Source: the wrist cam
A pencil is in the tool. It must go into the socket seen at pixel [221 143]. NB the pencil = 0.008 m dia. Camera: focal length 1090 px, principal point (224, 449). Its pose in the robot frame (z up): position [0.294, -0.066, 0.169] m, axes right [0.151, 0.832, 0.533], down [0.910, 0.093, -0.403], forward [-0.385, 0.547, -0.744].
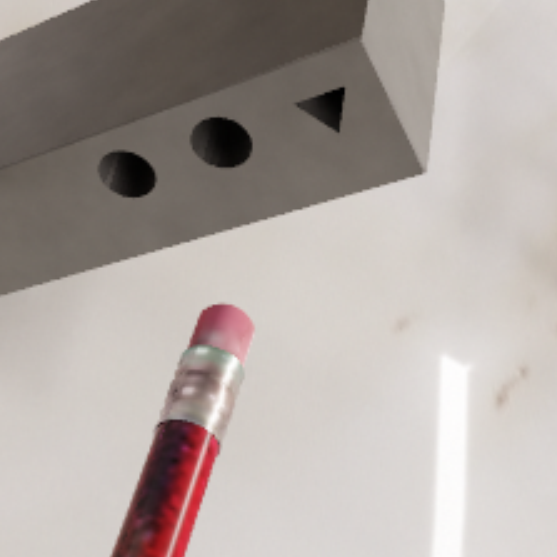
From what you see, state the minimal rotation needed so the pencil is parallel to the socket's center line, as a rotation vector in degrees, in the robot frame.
[-1, -1, 4]
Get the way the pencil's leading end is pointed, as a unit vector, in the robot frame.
[-0.90, 0.44, 0.03]
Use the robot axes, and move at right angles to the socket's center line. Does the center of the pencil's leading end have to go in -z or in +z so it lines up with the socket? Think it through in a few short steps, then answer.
Move right ≈ -6.6 mm, along [0.35, 0.86, 0.38]
Move away from the camera ≈ -0.4 mm, along [0.14, 0.35, -0.92]
z: -6.6 × 0.38 + -0.4 × -0.92 = -2.1 mm
Answer: -z
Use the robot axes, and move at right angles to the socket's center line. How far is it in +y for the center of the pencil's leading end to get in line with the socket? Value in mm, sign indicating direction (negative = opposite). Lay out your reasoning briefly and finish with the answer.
Move right ≈ -6.6 mm, along [0.35, 0.86, 0.38]
Move away from the camera ≈ -0.4 mm, along [0.14, 0.35, -0.92]
y: -6.6 × 0.86 + -0.4 × 0.35 = -5.8 mm
Answer: -5.8
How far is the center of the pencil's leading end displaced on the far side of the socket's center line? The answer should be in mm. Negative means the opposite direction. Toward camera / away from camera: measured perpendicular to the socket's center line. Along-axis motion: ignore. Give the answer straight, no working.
0.4
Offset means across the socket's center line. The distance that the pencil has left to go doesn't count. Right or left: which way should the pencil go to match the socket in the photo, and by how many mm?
Left, 6.6 mm
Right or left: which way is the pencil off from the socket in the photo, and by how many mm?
Right, 6.6 mm
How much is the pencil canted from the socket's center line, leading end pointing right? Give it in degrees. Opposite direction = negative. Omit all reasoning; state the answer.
4
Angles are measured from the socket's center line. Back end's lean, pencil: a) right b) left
b
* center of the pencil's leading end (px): (228, 319)
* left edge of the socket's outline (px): (190, 134)
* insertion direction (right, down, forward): [0.18, -0.81, 0.56]
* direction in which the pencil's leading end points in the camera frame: [0.25, -0.79, 0.57]
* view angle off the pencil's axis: 49°
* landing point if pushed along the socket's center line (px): (266, 157)
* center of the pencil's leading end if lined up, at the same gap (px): (177, 304)
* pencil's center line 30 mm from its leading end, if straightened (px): (180, 523)
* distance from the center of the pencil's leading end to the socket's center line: 6.6 mm
